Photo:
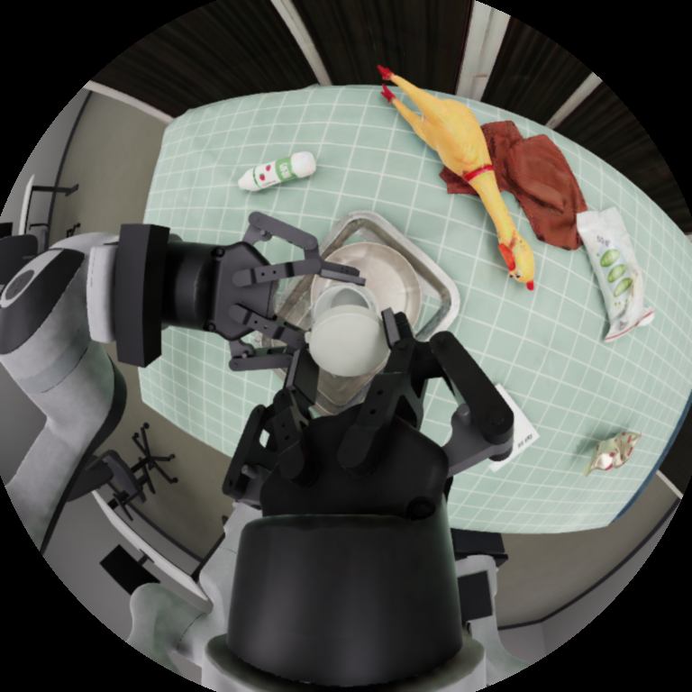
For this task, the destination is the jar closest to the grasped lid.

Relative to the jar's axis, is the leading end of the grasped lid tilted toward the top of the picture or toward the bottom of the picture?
Up
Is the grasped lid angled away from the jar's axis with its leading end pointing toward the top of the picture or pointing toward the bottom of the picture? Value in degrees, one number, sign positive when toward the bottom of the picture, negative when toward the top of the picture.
-24
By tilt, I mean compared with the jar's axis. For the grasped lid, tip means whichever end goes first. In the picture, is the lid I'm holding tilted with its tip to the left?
Yes
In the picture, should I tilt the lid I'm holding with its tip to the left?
No
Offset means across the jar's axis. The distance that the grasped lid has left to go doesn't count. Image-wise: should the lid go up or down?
Up
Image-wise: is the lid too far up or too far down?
Too far down
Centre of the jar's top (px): (342, 316)
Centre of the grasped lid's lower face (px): (346, 338)
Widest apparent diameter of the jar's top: 61 px
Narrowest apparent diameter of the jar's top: 58 px
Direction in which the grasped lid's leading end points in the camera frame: [0.00, -0.61, 0.79]
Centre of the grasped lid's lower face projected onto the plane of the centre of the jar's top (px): (350, 334)
